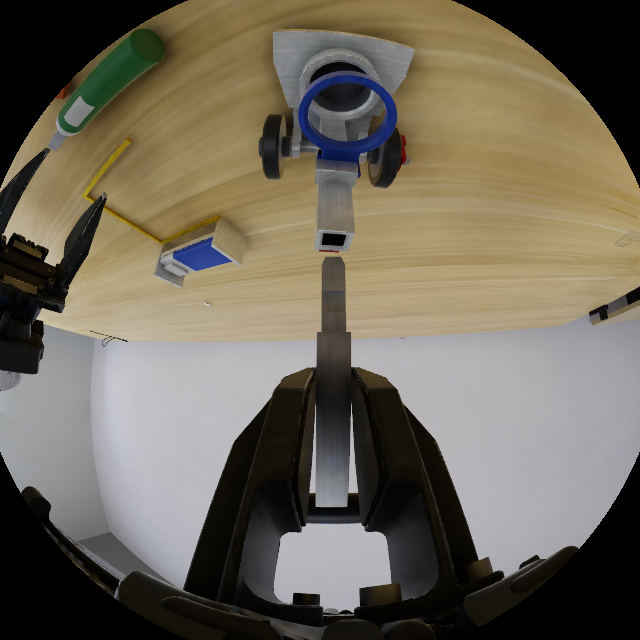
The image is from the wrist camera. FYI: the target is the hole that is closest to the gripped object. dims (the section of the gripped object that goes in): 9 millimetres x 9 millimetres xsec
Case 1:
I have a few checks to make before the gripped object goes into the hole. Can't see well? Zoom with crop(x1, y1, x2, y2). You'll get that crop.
crop(270, 180, 400, 310)
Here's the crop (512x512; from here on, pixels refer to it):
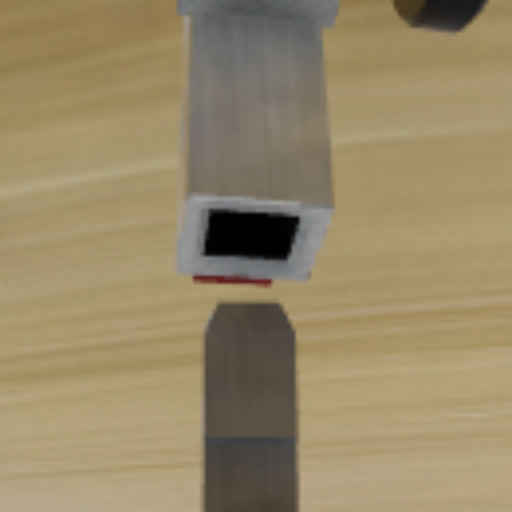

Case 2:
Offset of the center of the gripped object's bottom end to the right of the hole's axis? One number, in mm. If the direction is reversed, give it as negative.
-0.3

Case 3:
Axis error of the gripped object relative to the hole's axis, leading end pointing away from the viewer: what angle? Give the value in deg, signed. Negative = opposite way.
-3

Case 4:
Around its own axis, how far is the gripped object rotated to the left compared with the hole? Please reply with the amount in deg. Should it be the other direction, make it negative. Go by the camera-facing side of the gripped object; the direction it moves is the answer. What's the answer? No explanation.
7

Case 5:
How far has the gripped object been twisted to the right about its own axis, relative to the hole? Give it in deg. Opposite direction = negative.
-7

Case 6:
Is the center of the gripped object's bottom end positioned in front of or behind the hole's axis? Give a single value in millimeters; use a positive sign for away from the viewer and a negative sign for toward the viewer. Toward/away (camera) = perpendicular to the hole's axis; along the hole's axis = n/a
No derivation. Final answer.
1.8

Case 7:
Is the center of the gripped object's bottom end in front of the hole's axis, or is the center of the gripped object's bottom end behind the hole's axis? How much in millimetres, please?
1.8 mm behind
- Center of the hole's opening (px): (250, 242)
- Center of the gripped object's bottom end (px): (248, 313)
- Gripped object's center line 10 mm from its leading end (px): (249, 403)
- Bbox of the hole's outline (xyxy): [198, 211, 307, 270]
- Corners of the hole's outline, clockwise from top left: (206, 211), (307, 219), (290, 270), (198, 264)
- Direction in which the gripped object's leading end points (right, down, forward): [0.01, -0.98, 0.20]
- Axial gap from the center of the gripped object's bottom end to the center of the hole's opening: 7.6 mm
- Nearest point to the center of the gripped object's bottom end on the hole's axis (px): (251, 304)
